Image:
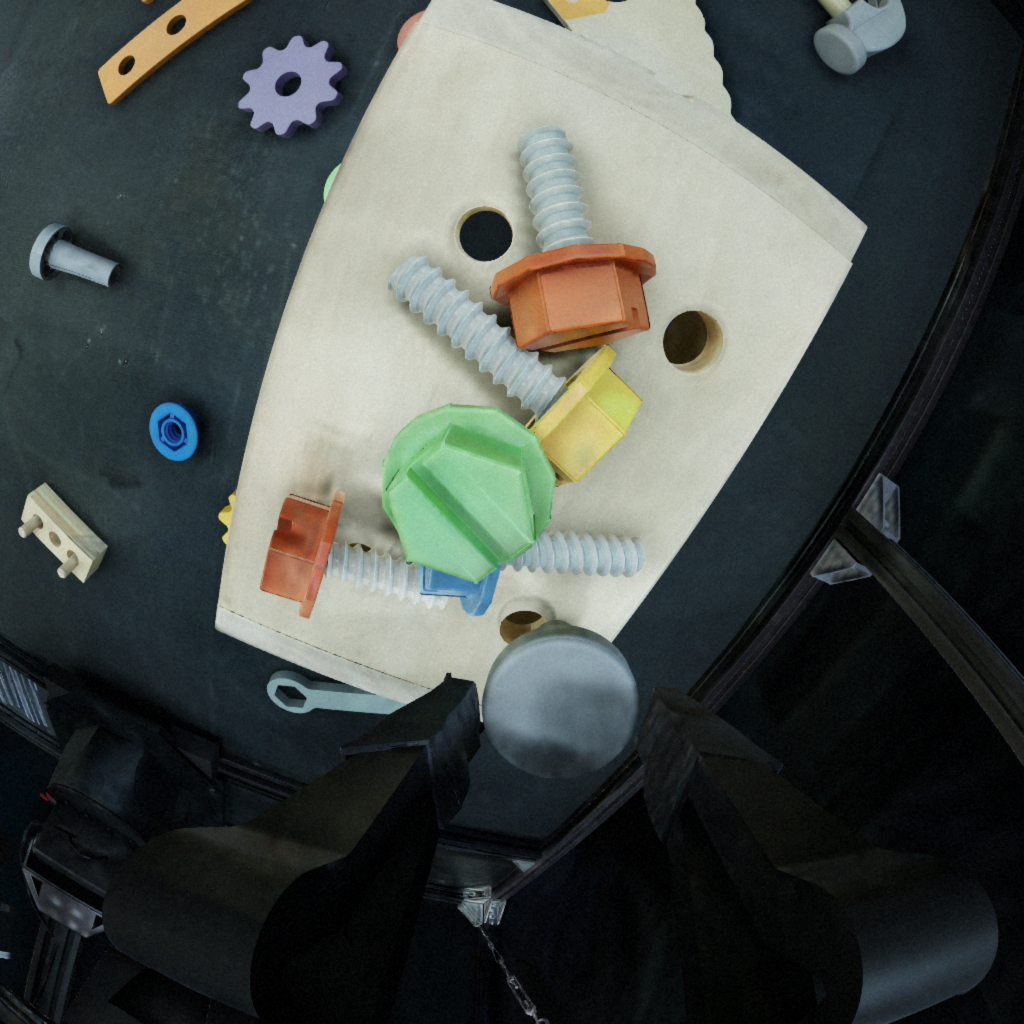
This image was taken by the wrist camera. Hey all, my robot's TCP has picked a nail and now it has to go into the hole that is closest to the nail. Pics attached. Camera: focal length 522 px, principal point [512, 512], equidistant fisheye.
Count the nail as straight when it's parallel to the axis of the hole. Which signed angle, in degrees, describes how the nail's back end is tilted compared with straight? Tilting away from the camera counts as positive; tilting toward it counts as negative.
-26.9°
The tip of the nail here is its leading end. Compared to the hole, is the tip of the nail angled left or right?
Right.
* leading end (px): [555, 641]
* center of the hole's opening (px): [524, 629]
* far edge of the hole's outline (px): [526, 647]
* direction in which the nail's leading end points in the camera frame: [0.06, -0.02, 1.00]
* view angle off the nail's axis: 15.5 deg
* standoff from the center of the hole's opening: 7 mm
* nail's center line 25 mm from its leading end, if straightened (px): [562, 703]
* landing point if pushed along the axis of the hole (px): [554, 626]
